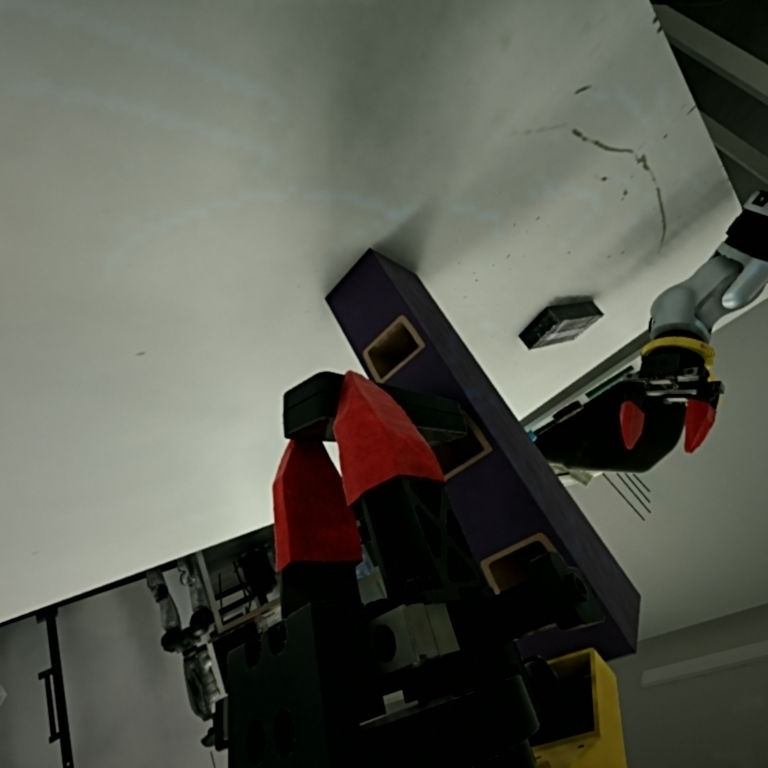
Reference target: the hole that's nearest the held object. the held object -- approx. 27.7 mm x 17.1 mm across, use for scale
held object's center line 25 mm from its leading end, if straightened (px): (419, 427)

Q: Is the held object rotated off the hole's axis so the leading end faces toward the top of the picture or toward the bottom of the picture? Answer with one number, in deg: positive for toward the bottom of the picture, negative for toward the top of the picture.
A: 7.1

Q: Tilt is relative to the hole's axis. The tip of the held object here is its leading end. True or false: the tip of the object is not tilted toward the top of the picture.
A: True
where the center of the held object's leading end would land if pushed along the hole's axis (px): (448, 425)

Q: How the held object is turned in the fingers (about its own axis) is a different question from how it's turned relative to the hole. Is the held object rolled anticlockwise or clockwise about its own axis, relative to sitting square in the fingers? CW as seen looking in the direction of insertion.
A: clockwise
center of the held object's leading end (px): (444, 425)
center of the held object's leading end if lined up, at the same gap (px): (446, 448)

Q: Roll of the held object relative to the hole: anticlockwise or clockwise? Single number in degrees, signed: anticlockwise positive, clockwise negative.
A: -16.1

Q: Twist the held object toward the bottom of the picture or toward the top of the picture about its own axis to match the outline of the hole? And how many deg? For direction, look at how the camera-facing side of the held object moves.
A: 16.1 degrees up
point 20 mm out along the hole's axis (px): (431, 451)
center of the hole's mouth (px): (449, 447)

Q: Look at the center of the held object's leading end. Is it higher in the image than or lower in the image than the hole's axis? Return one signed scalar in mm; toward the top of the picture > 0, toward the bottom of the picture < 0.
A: 11.6

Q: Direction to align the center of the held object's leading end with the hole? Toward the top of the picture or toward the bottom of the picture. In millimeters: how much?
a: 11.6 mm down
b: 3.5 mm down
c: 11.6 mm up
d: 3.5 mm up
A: a

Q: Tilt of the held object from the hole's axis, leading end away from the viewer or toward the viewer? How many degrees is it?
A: 6.5 degrees toward

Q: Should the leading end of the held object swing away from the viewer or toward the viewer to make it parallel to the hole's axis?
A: away
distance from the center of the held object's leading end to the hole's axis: 11.6 mm
